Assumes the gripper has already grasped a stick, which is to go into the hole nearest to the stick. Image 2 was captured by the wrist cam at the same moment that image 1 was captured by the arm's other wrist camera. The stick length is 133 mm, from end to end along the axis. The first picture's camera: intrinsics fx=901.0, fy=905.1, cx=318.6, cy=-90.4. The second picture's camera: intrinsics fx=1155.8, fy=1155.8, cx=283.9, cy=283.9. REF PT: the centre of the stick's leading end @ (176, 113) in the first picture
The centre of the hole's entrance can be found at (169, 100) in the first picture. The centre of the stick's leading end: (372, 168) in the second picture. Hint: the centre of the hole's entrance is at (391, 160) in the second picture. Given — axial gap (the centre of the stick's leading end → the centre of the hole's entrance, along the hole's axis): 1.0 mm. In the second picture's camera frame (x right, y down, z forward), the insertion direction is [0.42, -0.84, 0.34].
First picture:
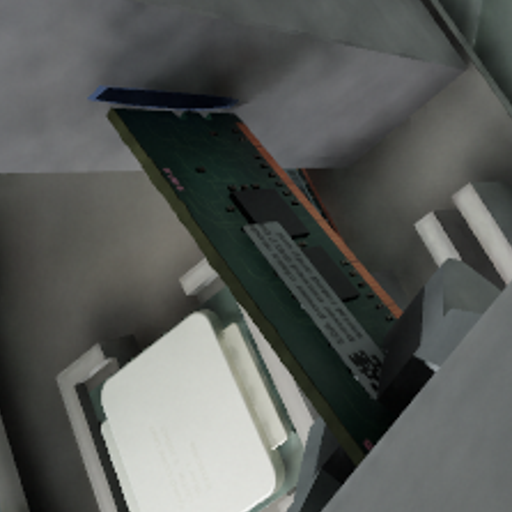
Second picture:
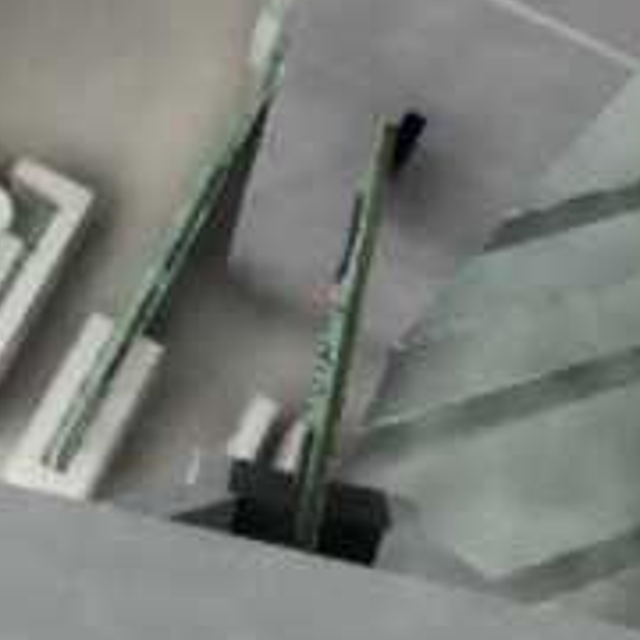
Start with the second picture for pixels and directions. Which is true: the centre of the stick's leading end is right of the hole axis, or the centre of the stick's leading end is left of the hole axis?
Left
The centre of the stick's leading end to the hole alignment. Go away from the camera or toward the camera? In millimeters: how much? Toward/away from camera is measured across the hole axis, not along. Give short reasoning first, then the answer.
The second picture: leading end at (372, 168), hole at (391, 160)
The first picture: leading end at (176, 113), hole at (169, 100)
Let g be the gap along the axis, d the offset away from the second picture's camera, and s the offset to the right in the second picture
s ≈ -2.1 mm
In the second picture it looks 2.3 mm out along the axis: 0.89 g + 0.46 d = 2.3
In the first picture it looks 0.0 mm across the axis (right is positive): 0.57 d + 0.82 s = 0.0
Solving: g = 1.0 mm, d = 3.0 mm
Answer: Toward, 3.0 mm
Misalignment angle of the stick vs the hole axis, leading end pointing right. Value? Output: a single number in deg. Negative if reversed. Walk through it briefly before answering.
Leading end at (372, 168)
50 mm back along its center line: (306, 487)
If it were straight, that would be at (230, 460)
The difference has a component of 79.3 px right
At about 7.23 px/mm, that's 79.3 / 7.23 = 11.0 mm
Its tail end leans asin(11.0 / 50) = 13° that way, so its leading end points left
Answer: -13
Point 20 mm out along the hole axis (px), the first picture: (222, 209)
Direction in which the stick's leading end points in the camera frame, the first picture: [-0.62, -0.55, 0.56]
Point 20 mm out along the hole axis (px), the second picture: (337, 272)
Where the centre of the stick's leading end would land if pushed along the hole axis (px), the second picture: (374, 163)
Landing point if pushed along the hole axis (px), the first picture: (173, 108)
